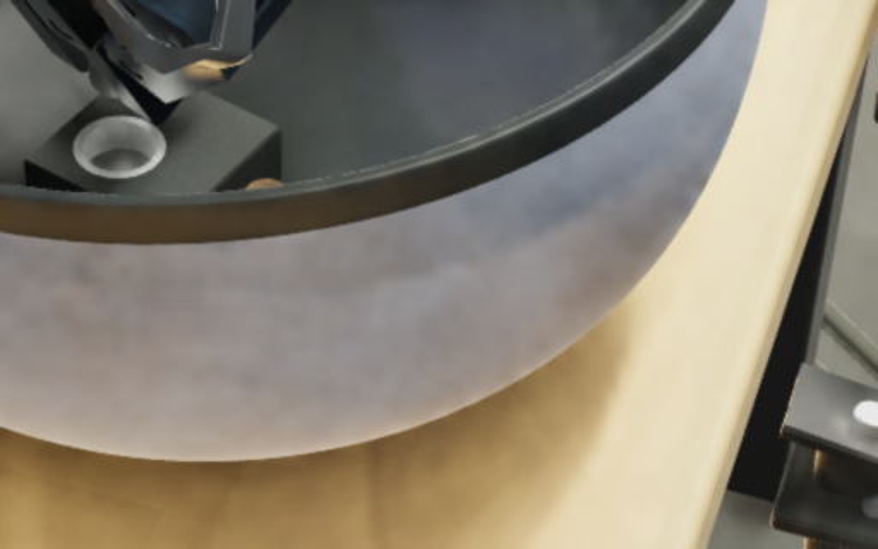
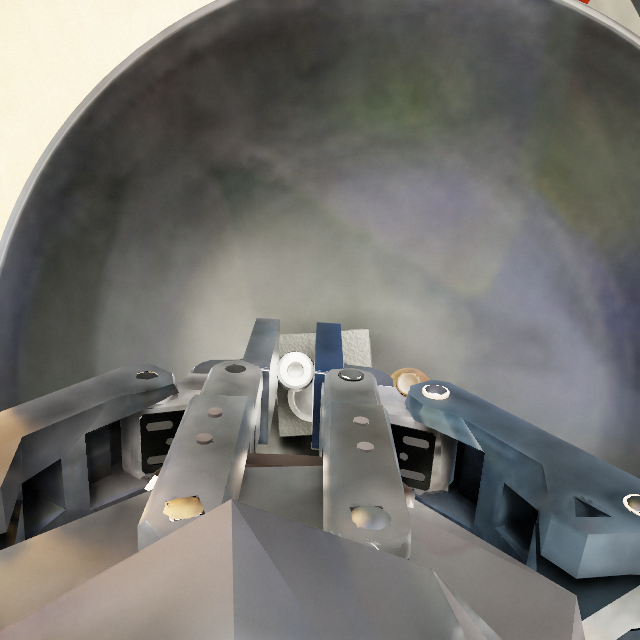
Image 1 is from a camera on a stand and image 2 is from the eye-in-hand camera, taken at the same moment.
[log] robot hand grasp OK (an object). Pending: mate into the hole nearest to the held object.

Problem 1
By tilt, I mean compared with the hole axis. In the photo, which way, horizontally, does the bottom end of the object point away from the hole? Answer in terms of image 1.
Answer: Left

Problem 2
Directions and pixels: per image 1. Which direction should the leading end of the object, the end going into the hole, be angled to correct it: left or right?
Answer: right

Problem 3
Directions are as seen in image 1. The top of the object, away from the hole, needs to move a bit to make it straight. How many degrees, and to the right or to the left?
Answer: 3° to the left

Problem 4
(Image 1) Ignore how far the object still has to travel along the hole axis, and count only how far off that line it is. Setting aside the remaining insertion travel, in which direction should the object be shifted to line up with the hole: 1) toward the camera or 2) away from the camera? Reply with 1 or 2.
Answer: 1

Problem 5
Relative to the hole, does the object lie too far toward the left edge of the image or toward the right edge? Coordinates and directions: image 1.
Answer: It lies too far toward the right edge.
